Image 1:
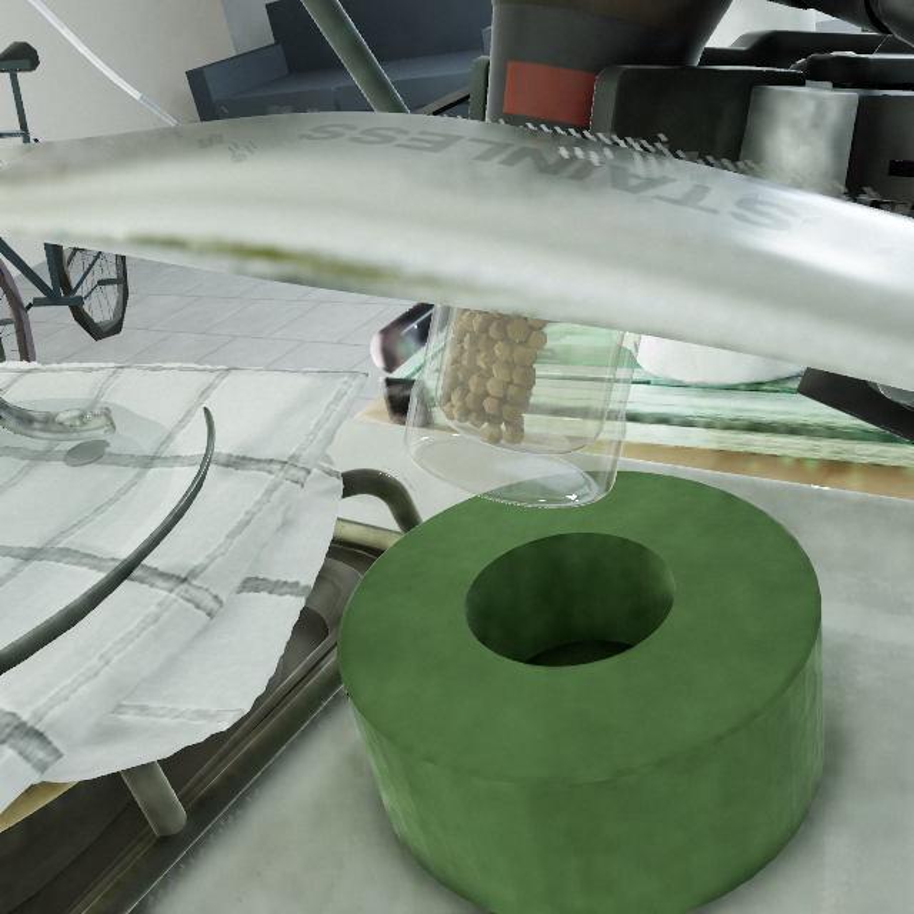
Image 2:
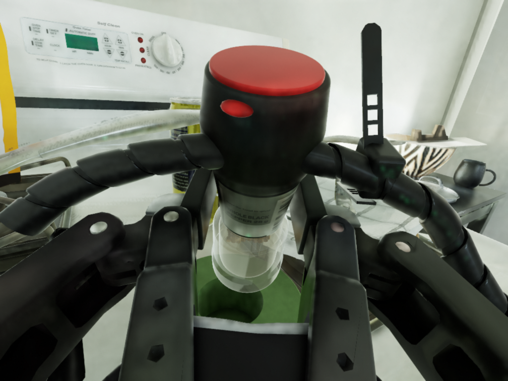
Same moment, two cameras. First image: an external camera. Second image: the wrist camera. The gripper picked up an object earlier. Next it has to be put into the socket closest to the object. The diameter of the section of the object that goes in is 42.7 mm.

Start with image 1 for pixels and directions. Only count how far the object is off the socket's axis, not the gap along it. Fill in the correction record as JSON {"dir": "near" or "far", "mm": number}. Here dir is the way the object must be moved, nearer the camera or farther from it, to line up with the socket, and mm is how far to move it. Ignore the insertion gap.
{"dir": "near", "mm": 6}
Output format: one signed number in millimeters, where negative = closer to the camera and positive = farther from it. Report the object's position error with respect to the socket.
6
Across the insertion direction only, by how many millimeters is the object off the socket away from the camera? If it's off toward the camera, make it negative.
+6 mm
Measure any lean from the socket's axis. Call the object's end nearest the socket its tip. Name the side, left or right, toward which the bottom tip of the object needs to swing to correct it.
right
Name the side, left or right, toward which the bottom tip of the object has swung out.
left
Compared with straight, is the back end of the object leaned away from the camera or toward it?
Away from the camera
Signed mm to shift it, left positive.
-8 mm
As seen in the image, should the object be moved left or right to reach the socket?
Right
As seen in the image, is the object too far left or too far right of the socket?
Too far left
